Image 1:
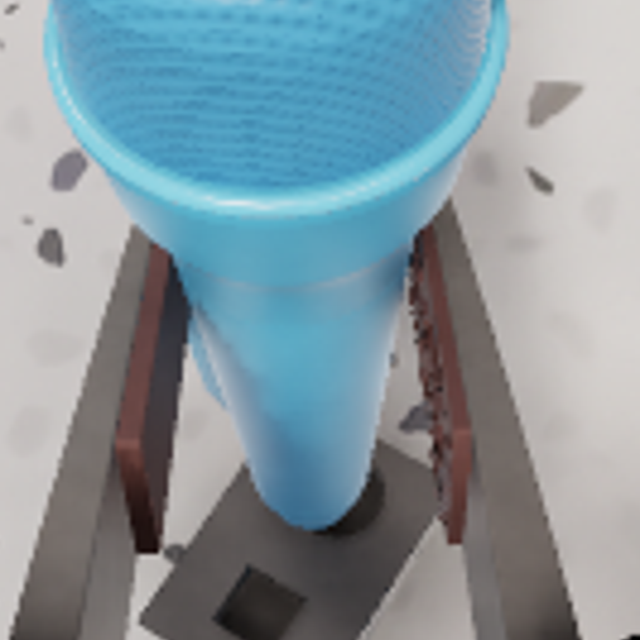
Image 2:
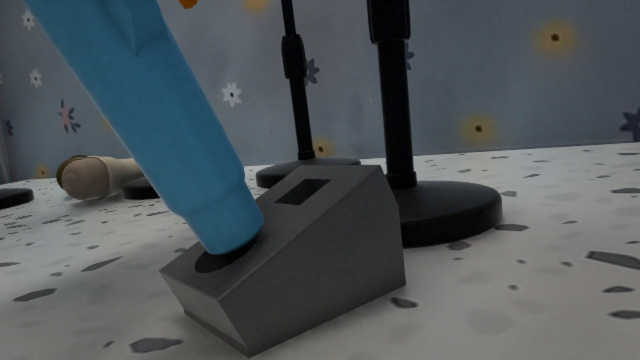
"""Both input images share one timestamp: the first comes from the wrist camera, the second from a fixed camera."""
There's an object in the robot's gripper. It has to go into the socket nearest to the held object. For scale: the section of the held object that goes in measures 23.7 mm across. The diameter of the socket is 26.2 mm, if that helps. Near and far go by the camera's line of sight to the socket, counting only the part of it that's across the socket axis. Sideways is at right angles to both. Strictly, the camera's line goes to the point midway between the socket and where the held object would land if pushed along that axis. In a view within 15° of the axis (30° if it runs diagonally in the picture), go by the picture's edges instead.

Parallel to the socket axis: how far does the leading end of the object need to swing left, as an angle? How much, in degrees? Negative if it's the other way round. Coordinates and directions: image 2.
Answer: 1

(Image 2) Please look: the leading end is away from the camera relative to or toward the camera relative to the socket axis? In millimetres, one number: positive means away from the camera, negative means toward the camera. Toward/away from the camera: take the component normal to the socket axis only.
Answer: -4

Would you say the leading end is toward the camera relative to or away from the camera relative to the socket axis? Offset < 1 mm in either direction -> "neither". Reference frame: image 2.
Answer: Toward

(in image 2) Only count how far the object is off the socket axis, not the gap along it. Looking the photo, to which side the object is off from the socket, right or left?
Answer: Right

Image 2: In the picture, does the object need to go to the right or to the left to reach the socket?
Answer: It needs to go to the left.
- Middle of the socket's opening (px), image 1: [337, 490]
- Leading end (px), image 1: [311, 489]
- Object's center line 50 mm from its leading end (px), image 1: [307, 433]
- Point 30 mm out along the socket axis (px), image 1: [334, 461]
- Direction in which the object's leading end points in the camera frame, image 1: [0.07, 0.40, 0.92]
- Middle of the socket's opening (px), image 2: [227, 249]
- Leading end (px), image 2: [237, 236]
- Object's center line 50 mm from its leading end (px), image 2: [160, 112]
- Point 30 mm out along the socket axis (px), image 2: [184, 179]
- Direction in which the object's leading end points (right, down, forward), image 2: [0.44, 0.84, 0.34]
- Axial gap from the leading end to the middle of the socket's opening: 4 mm
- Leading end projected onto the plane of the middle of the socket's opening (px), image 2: [242, 245]
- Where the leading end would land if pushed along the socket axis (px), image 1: [312, 492]
